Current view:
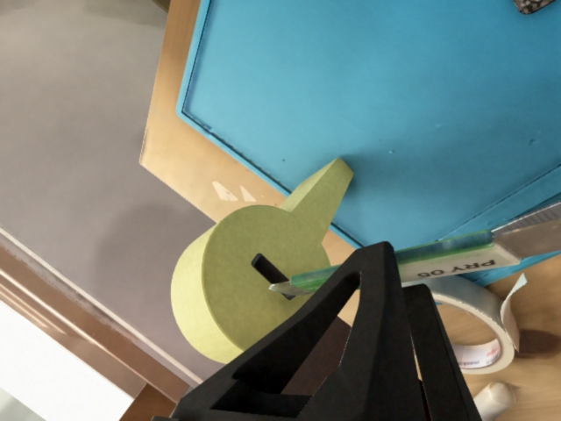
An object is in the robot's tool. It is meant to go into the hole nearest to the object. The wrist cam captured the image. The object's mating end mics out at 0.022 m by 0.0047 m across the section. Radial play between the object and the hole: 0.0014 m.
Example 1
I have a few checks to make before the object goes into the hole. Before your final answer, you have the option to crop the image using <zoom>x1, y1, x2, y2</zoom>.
<zoom>230, 210, 360, 340</zoom>
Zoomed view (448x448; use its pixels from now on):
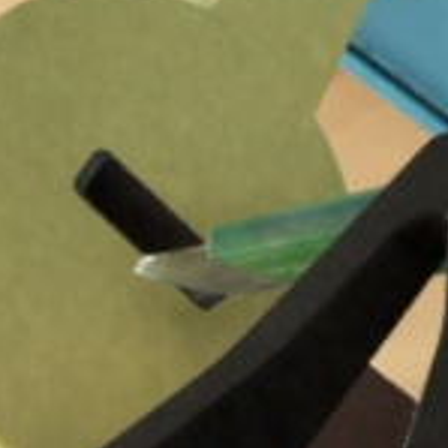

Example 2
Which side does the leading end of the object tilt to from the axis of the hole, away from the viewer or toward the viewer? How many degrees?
Toward, 7 degrees

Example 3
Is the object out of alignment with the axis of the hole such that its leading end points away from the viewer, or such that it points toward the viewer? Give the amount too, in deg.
Toward, 7 degrees

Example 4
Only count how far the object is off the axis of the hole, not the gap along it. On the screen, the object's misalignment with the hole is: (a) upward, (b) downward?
(b) downward

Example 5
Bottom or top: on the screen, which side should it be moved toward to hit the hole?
top

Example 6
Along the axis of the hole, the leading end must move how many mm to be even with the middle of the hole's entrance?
5.6 mm

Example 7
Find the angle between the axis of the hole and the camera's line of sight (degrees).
35 degrees

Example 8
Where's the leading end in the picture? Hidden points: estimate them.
(167, 282)

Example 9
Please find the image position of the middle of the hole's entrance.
(156, 231)

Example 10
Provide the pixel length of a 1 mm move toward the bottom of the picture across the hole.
7.1

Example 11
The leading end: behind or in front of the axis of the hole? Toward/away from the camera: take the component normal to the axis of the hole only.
In front

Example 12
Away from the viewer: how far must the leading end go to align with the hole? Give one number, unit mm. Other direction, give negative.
5.1

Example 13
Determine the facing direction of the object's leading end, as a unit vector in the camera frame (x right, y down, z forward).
[-0.66, 0.28, 0.70]

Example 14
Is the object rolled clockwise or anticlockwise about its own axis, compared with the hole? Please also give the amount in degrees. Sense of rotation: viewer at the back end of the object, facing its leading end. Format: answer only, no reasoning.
Anticlockwise, 30 degrees

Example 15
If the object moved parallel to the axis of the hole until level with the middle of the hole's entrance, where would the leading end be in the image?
(145, 289)

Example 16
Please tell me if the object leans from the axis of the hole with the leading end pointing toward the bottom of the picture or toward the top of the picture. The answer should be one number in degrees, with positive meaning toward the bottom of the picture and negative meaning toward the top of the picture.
-5

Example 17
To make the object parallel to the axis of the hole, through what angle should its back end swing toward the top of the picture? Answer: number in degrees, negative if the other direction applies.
5

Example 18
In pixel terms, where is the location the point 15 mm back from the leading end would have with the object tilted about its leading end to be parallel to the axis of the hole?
(230, 260)
